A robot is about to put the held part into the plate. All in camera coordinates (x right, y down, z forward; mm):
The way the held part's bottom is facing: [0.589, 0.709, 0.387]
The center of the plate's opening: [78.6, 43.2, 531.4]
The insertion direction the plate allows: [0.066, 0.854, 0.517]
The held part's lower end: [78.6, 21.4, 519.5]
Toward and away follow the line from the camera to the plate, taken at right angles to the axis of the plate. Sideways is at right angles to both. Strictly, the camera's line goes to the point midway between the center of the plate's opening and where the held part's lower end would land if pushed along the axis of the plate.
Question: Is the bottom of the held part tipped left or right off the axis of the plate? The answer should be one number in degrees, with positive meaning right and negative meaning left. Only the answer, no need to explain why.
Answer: 32

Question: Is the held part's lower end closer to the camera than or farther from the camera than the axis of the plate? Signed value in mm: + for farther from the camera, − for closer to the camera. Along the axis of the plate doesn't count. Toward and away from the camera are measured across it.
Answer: 1.3

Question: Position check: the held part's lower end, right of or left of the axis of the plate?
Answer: Right
